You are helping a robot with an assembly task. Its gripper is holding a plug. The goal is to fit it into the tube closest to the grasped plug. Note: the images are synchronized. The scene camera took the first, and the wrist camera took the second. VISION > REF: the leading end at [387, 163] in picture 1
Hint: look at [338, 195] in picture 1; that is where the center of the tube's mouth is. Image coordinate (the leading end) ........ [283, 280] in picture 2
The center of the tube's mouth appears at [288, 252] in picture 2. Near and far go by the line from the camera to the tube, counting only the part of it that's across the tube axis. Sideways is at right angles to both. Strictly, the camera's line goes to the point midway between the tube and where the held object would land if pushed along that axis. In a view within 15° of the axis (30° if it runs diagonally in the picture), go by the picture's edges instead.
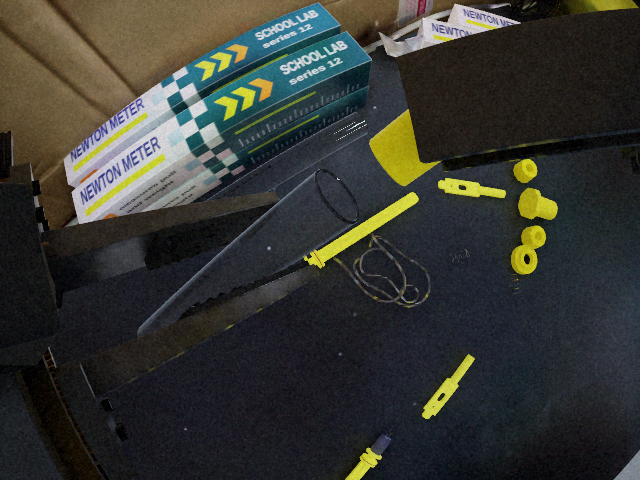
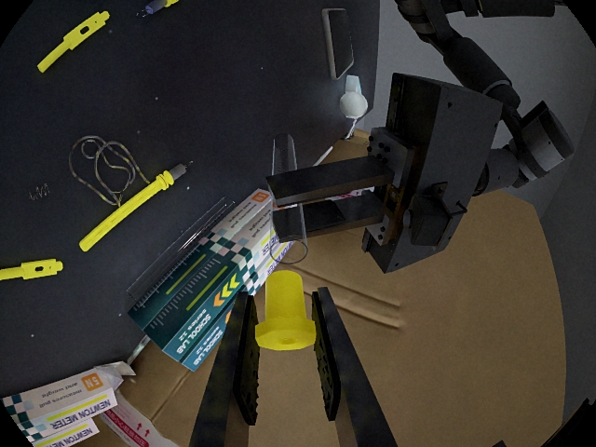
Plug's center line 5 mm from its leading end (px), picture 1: [401, 152]
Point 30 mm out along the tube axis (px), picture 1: [425, 133]
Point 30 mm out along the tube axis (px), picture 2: [291, 306]
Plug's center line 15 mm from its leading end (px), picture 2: [285, 310]
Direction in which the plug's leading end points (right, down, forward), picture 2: [-0.08, -0.68, 0.73]
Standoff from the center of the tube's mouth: 16 mm
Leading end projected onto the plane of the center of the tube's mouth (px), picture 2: [282, 252]
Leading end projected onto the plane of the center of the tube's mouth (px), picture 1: [343, 195]
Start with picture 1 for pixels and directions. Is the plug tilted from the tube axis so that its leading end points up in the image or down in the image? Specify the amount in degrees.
2 degrees down
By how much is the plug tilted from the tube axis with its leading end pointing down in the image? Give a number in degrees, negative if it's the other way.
2
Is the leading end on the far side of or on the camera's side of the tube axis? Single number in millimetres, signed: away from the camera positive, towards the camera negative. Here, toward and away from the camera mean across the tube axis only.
3
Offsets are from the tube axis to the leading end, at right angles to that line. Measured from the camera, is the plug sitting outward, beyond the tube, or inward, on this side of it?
Outward
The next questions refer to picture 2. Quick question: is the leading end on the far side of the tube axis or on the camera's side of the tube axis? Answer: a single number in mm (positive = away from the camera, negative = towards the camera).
0
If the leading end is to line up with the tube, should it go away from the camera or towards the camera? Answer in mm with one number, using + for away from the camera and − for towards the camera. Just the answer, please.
0
